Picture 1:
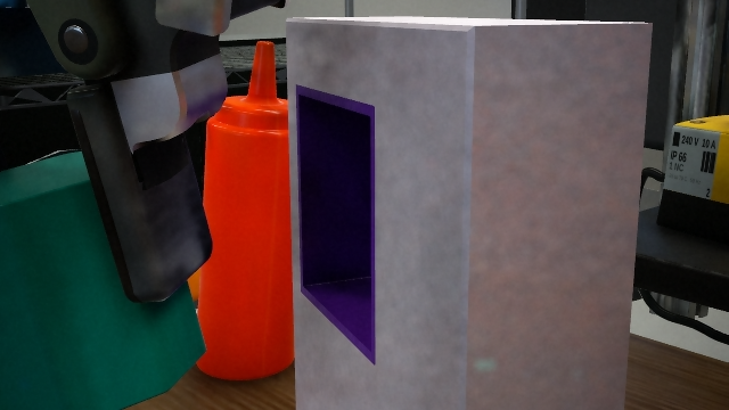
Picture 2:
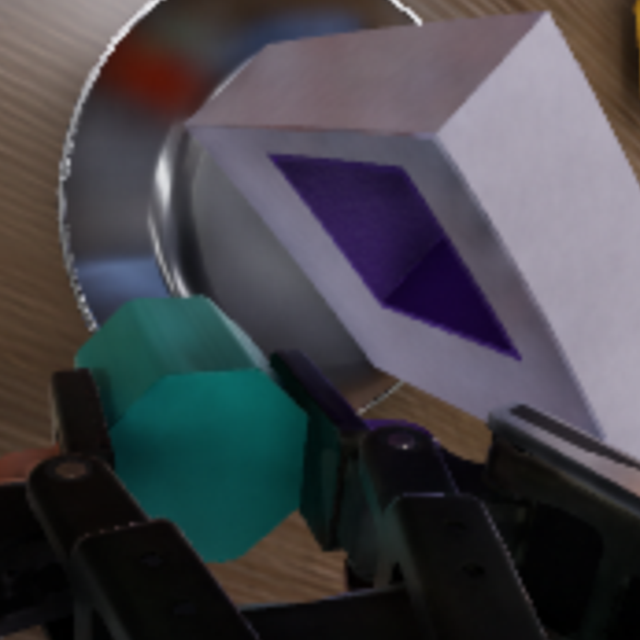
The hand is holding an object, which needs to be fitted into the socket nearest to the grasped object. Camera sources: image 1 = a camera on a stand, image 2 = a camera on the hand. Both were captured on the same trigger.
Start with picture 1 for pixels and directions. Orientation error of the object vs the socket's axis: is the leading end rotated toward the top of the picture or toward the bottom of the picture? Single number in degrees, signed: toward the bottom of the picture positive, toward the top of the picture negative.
-12
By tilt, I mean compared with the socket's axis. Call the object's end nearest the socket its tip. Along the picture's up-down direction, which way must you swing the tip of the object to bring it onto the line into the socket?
Downward
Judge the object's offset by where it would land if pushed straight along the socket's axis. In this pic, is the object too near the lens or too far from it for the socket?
Too far
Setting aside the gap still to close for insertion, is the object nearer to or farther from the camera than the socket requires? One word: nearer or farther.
farther
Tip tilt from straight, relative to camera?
2° away from the camera.
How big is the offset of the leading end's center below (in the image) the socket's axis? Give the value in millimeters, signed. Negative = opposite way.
3
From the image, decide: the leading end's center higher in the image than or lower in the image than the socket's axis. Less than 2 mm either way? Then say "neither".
lower
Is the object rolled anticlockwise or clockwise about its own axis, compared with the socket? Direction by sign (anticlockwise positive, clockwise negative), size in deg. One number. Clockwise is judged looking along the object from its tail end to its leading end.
2
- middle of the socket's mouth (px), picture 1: [332, 213]
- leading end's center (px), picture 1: [171, 246]
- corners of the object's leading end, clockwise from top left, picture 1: [133, 142], [154, 152], [210, 353], [185, 326]
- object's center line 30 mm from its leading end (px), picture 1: [11, 299]
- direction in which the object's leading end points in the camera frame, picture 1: [0.87, -0.30, 0.40]
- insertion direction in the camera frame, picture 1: [0.93, -0.09, 0.37]
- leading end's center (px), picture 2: [256, 353]
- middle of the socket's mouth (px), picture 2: [390, 248]
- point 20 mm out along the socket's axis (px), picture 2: [320, 322]
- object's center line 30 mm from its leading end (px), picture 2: [142, 462]
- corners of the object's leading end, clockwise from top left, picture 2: [200, 290], [257, 345], [321, 428], [254, 362]
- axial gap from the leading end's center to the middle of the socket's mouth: 32 mm
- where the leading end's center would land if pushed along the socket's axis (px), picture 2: [371, 235]
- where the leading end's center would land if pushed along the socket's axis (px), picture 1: [327, 229]
